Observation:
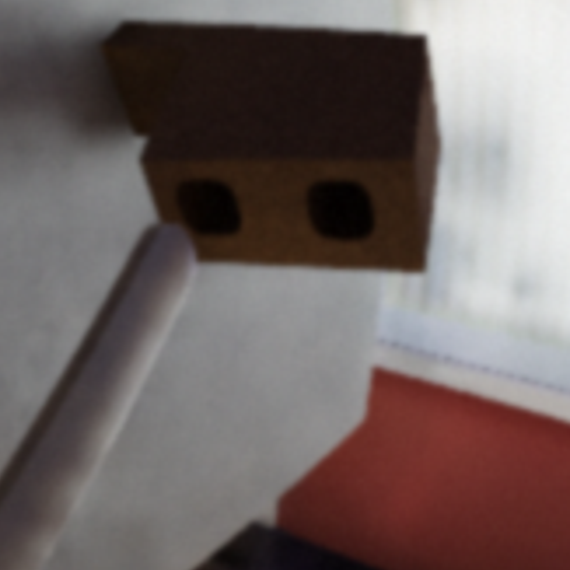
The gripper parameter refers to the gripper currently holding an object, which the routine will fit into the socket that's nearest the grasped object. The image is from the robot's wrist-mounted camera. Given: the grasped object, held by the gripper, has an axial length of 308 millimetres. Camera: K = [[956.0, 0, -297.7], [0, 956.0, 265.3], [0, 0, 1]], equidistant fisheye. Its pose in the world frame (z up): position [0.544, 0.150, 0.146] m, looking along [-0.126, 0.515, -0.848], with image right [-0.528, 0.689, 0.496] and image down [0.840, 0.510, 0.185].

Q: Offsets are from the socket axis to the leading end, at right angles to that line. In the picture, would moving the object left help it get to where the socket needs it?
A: No
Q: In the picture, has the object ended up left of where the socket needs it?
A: Yes
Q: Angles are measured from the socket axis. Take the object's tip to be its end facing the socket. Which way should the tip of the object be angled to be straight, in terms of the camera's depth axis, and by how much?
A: Toward the camera, 7°
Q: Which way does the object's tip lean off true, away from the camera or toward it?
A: Away
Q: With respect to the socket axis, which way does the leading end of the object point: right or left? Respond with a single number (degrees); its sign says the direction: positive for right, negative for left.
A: 4
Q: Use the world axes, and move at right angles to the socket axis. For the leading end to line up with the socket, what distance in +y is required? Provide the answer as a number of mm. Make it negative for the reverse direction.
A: 5
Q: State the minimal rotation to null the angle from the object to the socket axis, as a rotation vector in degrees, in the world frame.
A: [-2, 0, 8]
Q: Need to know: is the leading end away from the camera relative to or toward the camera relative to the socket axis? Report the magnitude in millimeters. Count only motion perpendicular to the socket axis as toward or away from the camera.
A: 4 mm toward
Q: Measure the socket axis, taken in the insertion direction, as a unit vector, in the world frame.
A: [-0.94, 0.26, -0.21]
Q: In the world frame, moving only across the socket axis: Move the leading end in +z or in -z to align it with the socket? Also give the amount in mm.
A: 1 mm +z
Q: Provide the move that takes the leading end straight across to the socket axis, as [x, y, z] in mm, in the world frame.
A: [1.2, 5.2, 0.8]
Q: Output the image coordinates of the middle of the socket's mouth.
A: [208, 208]
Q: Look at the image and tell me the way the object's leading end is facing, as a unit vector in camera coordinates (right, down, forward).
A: [0.64, -0.60, 0.49]
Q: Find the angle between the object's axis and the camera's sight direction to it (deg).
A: 42
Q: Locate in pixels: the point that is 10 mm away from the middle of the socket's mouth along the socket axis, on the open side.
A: [193, 248]
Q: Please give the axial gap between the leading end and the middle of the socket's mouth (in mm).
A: 16
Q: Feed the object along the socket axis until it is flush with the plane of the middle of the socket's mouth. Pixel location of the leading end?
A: [197, 184]
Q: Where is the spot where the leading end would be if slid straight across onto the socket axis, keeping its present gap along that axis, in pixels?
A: [183, 272]
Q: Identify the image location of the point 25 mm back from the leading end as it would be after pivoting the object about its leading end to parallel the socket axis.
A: [119, 368]
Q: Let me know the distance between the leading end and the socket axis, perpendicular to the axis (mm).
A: 5
